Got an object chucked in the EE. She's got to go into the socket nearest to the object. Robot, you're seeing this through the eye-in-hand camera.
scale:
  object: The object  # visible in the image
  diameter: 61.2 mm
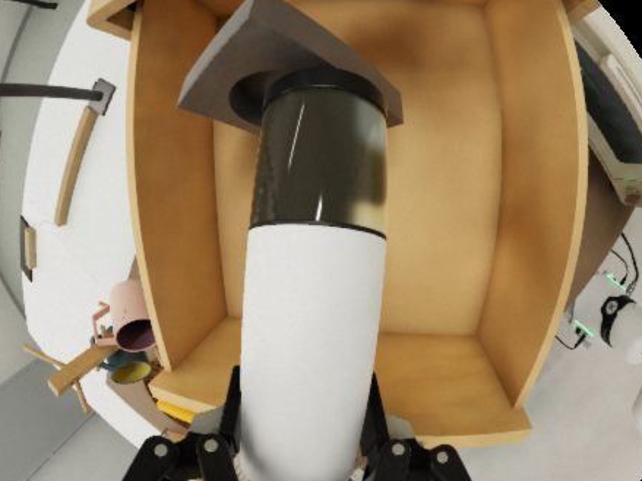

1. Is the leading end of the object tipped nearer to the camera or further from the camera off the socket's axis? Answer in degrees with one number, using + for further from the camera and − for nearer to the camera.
0

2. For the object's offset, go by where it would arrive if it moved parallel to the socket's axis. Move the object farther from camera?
Yes

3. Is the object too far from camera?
No
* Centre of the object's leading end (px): (325, 106)
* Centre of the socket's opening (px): (282, 105)
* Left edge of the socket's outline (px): (229, 103)
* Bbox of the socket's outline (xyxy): [228, 70, 337, 131]
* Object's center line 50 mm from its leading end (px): (320, 197)
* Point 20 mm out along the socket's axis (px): (278, 133)
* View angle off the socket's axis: 55°
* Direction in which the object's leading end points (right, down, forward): [0.08, -1.00, 0.03]
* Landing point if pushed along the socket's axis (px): (326, 90)
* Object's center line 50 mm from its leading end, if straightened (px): (319, 197)
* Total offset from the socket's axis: 28.8 mm
